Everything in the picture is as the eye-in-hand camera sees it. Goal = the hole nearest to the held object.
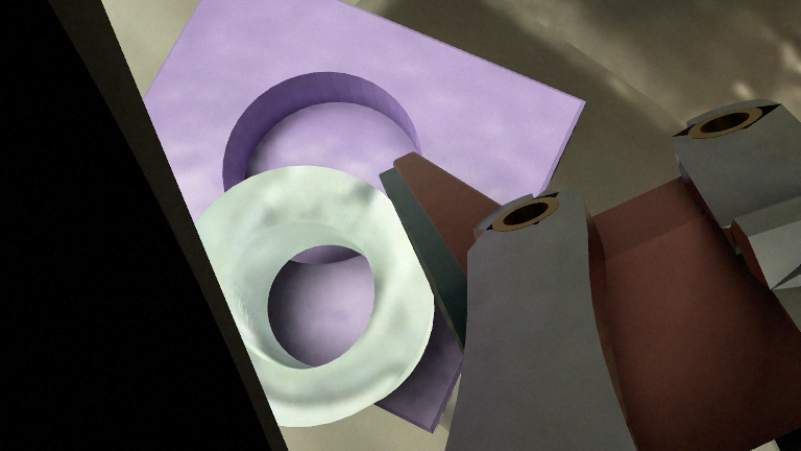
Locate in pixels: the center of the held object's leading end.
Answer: (328, 305)
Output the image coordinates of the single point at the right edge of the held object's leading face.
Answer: (434, 304)
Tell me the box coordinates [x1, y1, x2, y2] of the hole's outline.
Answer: [223, 72, 421, 263]
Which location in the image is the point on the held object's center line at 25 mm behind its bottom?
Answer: (302, 294)
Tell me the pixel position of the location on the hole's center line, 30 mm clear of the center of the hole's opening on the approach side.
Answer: (292, 108)
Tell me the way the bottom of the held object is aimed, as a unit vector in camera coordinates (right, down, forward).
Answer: [0.06, 0.17, 0.98]
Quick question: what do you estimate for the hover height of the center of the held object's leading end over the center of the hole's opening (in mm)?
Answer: 11 mm
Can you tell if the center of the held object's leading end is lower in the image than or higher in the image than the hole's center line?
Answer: Lower
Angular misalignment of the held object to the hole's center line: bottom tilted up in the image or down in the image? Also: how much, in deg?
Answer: Up, 4.1°
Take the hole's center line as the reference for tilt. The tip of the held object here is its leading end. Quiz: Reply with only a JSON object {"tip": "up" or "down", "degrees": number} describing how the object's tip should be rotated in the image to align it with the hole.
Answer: {"tip": "down", "degrees": 4.1}
